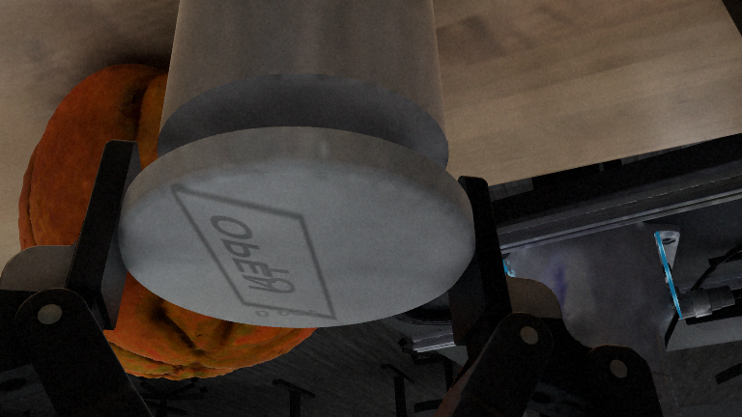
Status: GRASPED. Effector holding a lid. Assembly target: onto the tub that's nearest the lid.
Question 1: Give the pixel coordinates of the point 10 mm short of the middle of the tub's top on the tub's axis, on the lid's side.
(305, 200)

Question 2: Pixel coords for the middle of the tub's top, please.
(306, 166)

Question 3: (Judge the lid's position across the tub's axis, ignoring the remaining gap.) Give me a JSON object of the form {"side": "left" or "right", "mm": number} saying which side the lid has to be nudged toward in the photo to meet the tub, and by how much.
{"side": "right", "mm": 0.8}

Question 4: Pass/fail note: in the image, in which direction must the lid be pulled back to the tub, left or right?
Right

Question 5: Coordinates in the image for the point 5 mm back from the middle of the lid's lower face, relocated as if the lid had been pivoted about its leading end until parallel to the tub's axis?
(302, 252)

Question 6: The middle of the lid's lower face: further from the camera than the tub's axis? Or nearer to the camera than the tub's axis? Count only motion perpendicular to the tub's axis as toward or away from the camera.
Nearer

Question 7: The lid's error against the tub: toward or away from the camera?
Toward

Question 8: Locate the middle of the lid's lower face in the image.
(302, 233)

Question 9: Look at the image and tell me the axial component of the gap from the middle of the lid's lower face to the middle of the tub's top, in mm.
21.7 mm

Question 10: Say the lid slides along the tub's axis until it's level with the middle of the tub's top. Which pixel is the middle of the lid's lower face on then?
(303, 155)

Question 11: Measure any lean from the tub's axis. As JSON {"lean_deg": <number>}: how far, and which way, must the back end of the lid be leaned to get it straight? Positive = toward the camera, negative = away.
{"lean_deg": -4}

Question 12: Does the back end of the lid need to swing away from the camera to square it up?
Yes

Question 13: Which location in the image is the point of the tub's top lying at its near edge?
(308, 71)

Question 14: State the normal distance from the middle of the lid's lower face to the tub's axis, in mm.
5.5 mm
